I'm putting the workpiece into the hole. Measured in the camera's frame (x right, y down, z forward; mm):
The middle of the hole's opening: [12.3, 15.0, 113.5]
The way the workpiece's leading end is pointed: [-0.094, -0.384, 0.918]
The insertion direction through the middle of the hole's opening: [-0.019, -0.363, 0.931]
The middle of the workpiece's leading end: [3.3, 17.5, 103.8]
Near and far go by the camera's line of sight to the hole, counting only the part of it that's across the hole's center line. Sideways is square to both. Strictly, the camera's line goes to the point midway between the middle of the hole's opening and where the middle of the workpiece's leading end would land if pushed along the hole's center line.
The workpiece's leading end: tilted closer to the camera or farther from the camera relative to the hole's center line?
closer
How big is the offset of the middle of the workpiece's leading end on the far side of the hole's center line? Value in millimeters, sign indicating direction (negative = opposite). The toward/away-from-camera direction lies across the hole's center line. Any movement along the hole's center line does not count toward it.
-3
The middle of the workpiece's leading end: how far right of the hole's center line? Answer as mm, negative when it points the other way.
-9
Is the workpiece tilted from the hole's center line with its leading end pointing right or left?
left
